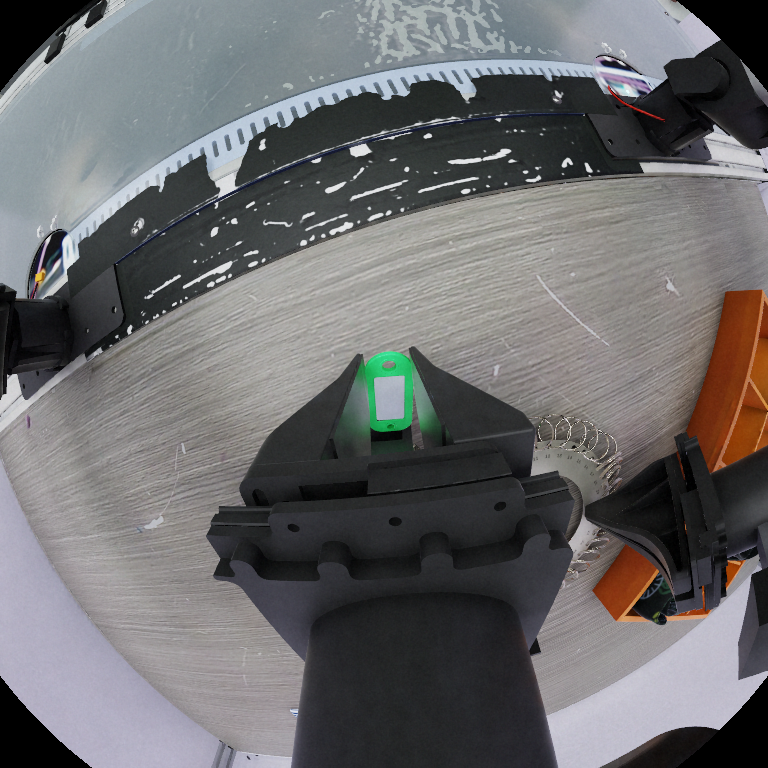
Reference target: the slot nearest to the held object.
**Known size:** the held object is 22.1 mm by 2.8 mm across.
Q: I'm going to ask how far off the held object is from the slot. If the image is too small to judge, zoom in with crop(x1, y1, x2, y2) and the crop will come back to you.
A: crop(310, 320, 450, 460)
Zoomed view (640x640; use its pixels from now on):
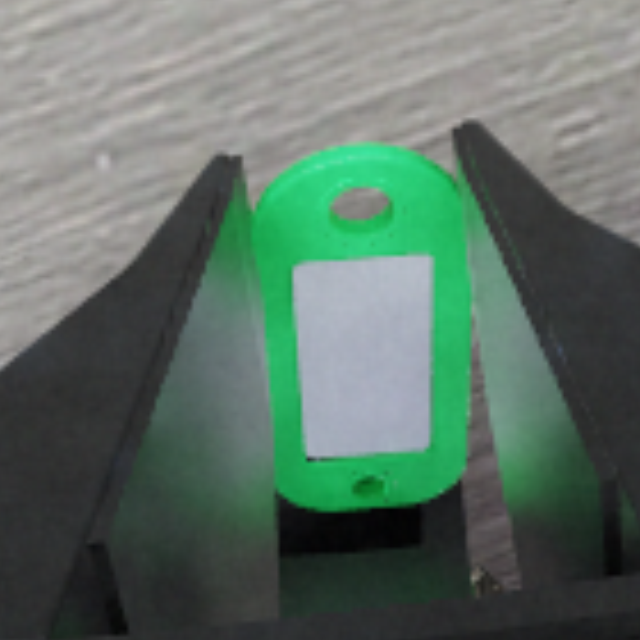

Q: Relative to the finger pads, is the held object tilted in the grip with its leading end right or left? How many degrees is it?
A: Left, 5.7°

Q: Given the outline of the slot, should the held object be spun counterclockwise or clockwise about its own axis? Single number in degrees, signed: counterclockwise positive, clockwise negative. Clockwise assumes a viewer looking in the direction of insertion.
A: -2.6

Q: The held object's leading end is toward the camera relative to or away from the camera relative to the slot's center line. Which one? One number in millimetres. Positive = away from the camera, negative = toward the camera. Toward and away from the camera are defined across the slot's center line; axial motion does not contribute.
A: 0

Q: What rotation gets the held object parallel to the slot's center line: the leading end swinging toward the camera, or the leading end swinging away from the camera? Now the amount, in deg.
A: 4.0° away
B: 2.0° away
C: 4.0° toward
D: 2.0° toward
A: B

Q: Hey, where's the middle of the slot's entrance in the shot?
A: (311, 530)

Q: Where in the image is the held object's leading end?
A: (369, 502)

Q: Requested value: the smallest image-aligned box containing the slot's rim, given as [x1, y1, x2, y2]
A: [198, 503, 425, 555]

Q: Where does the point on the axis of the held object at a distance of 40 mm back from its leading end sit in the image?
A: (361, 230)

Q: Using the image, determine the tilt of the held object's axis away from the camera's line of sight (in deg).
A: 41.0°

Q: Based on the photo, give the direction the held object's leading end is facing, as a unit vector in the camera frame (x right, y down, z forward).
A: [0.03, 0.75, 0.66]

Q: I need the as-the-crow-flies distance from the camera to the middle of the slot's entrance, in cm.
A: 17.9 cm

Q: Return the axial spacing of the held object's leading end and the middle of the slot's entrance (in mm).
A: 5 mm

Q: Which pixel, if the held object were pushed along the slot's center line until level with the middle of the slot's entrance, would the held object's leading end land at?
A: (369, 530)

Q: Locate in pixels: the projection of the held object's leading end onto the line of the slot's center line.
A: (309, 502)
